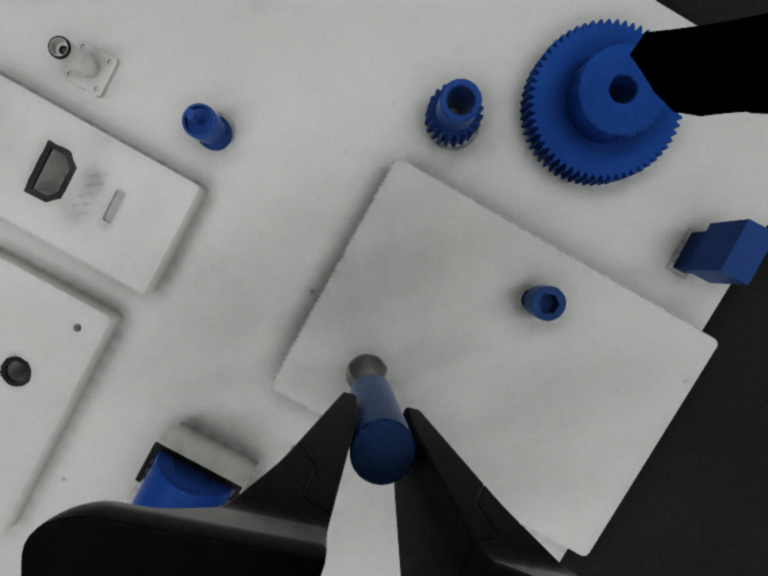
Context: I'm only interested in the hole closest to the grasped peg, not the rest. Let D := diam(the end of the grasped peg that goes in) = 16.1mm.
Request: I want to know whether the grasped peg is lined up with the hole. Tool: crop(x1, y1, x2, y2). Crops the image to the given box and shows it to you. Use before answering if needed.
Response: crop(260, 320, 470, 530)
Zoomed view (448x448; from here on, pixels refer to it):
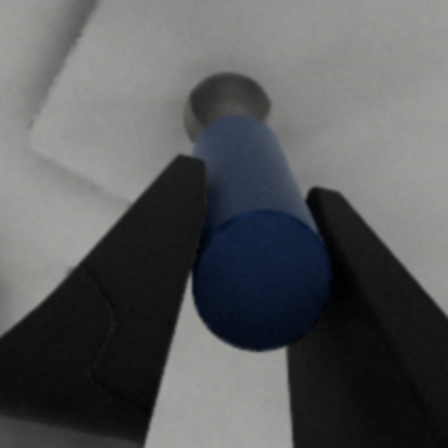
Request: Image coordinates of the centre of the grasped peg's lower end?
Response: (236, 159)
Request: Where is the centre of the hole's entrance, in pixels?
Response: (227, 116)
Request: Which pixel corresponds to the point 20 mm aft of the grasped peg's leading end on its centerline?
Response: (244, 196)
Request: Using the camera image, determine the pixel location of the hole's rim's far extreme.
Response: (223, 160)
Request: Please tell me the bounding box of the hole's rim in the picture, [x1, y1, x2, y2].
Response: [183, 72, 272, 160]
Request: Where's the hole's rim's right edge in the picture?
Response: (272, 121)
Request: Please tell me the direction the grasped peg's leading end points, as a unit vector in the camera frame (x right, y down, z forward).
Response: [-0.09, 0.01, 1.00]
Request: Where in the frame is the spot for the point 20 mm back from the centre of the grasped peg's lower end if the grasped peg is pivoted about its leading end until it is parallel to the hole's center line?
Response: (232, 206)
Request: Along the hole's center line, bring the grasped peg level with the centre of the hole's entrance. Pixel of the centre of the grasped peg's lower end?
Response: (238, 135)
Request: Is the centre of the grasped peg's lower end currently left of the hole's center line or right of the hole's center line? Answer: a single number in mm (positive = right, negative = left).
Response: +2
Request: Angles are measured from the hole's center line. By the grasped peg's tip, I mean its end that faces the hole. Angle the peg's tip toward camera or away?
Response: toward
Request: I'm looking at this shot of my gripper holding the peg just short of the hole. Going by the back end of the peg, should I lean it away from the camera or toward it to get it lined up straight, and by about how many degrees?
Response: Away from the camera, 5°
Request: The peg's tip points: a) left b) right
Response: a
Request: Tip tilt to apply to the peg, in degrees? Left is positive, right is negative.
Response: -5°
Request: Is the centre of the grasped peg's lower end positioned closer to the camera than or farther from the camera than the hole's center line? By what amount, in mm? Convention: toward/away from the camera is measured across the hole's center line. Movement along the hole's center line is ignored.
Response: 3 mm farther
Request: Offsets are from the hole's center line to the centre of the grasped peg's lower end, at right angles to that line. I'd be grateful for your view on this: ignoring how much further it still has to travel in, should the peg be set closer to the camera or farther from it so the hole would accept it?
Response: closer
